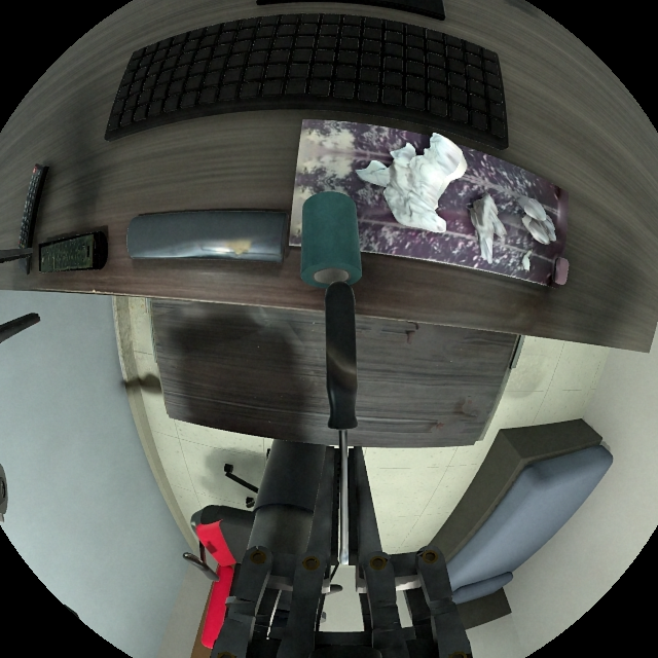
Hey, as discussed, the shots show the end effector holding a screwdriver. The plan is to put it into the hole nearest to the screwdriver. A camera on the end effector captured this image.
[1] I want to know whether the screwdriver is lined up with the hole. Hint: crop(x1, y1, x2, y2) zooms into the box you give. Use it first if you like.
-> crop(280, 250, 420, 390)
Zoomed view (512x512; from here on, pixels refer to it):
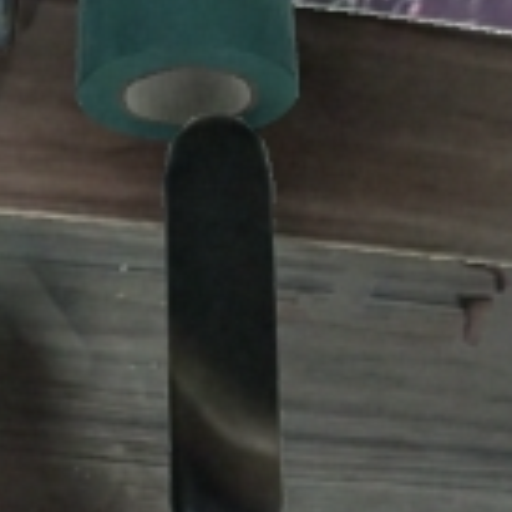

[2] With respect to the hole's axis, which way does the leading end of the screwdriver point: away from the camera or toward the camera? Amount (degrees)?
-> 2° toward

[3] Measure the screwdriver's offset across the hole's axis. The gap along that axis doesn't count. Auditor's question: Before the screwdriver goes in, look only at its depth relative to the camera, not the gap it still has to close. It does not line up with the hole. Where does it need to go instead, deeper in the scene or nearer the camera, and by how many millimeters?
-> Nearer the camera, 8.4 mm

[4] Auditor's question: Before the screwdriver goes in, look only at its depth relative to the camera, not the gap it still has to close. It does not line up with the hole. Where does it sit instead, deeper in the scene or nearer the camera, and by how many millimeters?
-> Deeper in the scene, 8.4 mm

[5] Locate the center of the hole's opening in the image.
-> (187, 97)

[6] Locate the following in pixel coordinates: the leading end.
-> (215, 118)

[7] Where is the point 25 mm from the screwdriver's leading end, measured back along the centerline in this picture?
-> (220, 260)

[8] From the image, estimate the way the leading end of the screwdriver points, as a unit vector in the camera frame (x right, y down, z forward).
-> [-0.02, -0.98, 0.20]

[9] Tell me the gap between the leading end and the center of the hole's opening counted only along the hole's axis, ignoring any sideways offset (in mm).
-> 0.1

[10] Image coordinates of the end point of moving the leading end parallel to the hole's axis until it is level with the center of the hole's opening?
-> (215, 117)
